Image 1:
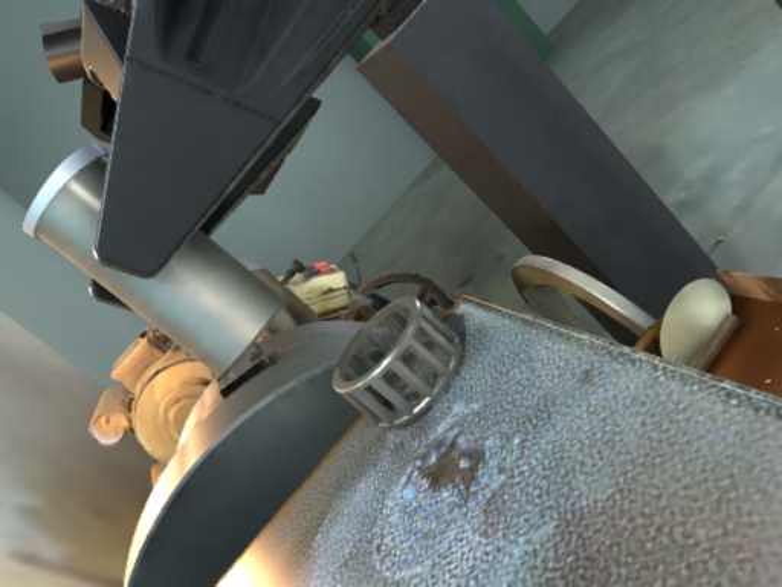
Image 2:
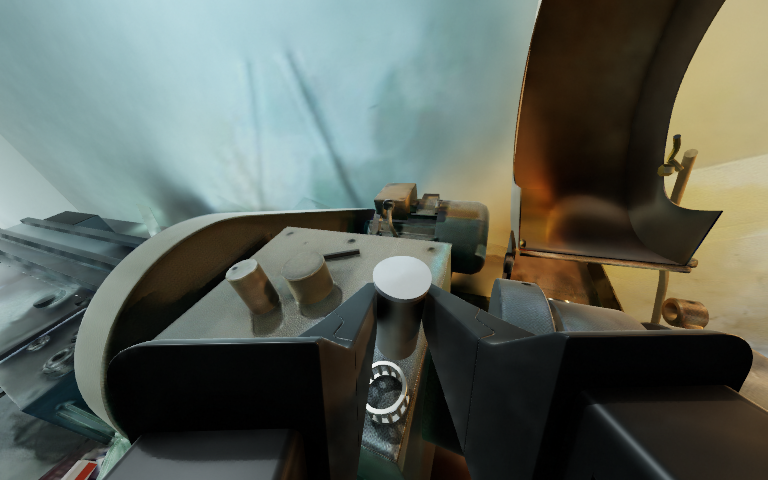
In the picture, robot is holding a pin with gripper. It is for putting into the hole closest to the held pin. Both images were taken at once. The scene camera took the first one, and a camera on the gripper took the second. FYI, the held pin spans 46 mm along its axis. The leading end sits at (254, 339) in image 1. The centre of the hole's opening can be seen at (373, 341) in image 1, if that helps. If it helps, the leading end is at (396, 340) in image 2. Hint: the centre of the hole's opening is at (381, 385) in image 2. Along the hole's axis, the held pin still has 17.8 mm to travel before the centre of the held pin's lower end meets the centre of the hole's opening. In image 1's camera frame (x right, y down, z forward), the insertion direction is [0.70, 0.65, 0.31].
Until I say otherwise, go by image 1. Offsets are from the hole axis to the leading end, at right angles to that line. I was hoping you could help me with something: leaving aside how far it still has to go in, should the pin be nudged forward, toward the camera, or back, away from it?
forward
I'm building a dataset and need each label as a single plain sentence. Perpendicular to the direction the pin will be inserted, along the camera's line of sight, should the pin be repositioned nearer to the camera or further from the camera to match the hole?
It should be repositioned nearer to the camera.
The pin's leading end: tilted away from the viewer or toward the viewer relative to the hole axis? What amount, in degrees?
toward, 10°
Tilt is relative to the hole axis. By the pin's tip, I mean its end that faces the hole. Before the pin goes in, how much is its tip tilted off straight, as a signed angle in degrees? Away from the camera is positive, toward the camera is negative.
-10°
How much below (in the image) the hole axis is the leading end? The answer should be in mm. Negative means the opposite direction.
15.0
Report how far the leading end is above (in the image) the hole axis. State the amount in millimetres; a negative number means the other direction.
-15.0
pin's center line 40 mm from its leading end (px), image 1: (88, 206)
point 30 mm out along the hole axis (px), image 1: (261, 242)
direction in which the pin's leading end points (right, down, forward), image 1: [0.76, 0.64, 0.15]
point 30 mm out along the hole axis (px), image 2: (370, 353)
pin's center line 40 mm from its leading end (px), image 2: (401, 284)
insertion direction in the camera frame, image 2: [0.15, 0.80, 0.58]
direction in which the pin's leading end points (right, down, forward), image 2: [-0.02, 0.79, 0.61]
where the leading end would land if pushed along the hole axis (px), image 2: (400, 358)
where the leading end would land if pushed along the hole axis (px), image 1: (319, 392)
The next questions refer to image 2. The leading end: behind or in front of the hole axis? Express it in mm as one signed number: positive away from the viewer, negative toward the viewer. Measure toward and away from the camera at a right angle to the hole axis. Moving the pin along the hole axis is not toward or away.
9.5
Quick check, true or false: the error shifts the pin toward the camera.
False
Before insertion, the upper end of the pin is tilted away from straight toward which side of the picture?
Right
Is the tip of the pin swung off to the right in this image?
No.
